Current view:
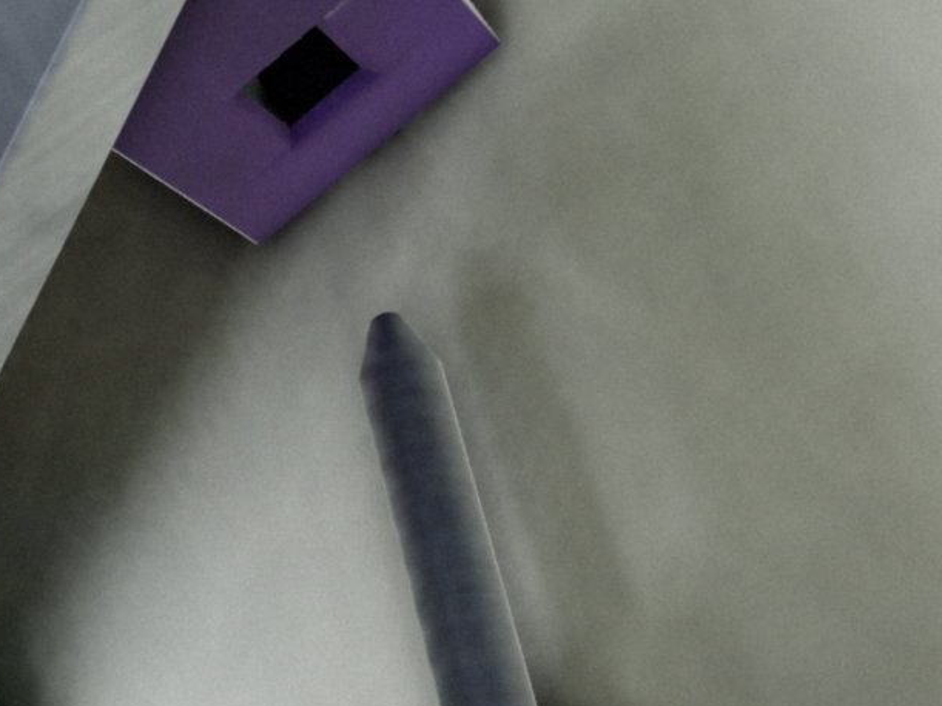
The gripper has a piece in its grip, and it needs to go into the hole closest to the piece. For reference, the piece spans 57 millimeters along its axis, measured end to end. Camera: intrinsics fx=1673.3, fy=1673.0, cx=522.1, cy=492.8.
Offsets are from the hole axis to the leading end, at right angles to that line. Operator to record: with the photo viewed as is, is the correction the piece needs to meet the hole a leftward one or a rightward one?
Rightward

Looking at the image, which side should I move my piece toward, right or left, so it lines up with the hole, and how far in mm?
Right, 3.5 mm

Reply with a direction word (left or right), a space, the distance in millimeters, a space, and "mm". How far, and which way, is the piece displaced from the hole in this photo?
left 3.5 mm

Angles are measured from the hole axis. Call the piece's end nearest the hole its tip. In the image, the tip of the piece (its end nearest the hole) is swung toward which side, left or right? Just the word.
right

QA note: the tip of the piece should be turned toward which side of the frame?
Left

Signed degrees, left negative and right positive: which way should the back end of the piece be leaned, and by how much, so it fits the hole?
+14°
